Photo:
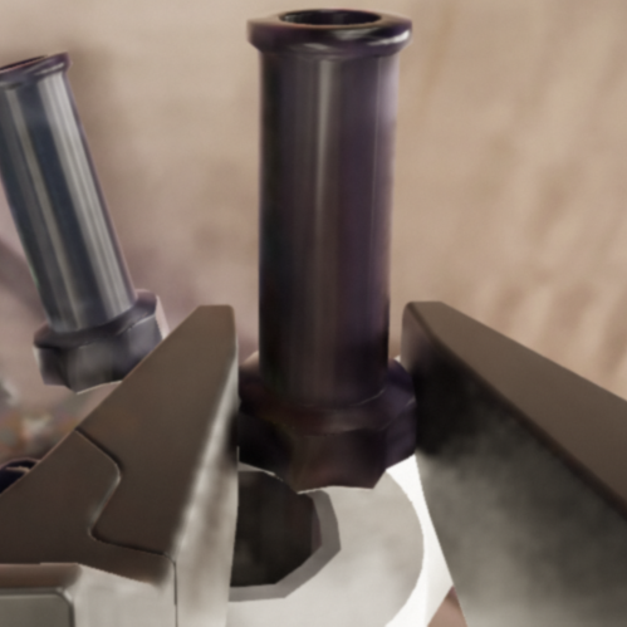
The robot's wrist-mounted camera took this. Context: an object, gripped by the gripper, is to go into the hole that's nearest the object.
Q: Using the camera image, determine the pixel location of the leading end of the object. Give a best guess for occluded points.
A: [321, 441]

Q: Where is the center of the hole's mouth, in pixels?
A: [232, 523]

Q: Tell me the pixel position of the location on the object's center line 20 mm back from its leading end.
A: [324, 270]

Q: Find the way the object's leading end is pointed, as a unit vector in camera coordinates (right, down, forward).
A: [0.01, 0.96, 0.28]

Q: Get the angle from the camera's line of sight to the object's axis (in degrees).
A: 56

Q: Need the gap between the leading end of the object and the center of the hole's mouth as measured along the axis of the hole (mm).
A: 13.3

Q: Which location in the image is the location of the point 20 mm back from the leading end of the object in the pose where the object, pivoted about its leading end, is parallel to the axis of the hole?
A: [327, 270]

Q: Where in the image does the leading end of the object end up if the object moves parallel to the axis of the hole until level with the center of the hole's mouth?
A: [318, 545]

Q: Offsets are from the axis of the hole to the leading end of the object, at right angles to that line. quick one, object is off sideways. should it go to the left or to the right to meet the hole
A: to the left

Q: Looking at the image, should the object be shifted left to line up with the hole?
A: Yes

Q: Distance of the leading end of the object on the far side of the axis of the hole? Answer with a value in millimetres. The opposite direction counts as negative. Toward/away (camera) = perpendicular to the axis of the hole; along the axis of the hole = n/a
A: -3.2

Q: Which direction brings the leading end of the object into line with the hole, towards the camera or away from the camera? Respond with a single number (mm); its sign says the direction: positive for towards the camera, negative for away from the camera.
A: -3.2

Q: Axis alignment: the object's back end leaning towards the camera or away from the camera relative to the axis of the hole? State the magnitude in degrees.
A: 0°

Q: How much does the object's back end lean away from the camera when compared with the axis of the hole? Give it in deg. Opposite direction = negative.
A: 0

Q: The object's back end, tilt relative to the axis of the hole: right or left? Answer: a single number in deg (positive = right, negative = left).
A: -1
